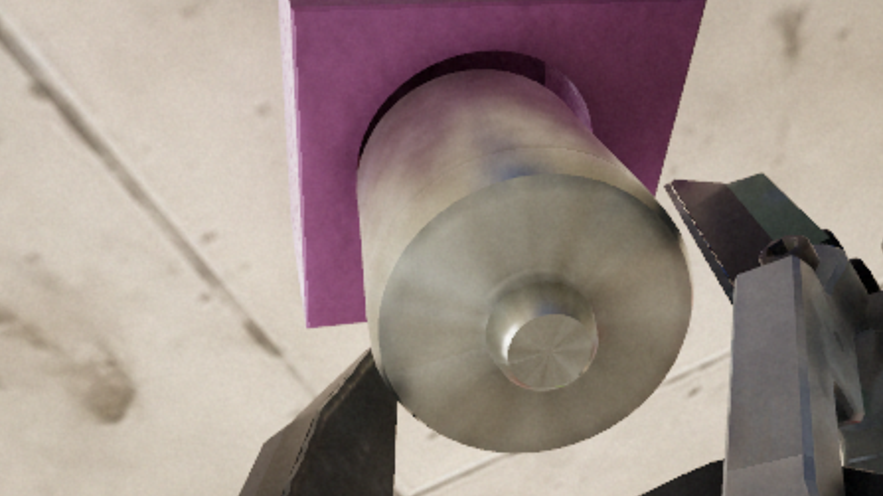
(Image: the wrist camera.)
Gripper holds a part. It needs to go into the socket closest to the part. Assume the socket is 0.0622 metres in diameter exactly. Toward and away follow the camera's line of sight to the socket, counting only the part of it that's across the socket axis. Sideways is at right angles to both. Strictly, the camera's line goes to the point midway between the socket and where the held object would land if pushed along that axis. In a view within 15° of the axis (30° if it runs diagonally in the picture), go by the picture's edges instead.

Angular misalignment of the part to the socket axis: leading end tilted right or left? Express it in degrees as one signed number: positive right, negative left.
0

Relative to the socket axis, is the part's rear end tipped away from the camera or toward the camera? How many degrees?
15° toward

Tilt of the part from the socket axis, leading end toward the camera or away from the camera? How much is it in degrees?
15° away

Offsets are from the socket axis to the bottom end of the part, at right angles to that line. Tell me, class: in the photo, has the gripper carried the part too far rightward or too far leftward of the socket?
It has carried it too far leftward.

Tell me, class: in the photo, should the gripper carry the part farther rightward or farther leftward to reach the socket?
It should carry it farther rightward.
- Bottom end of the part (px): (476, 187)
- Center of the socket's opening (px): (477, 163)
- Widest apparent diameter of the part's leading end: 240 px
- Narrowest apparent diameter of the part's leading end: 221 px
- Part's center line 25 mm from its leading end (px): (494, 227)
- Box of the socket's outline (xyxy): [356, 51, 591, 258]
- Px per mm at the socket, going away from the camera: 3.2
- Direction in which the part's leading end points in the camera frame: [-0.11, -0.40, 0.91]
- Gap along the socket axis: 9.7 mm
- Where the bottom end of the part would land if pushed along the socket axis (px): (466, 166)
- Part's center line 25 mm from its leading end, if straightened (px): (505, 249)
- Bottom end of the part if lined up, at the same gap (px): (487, 184)
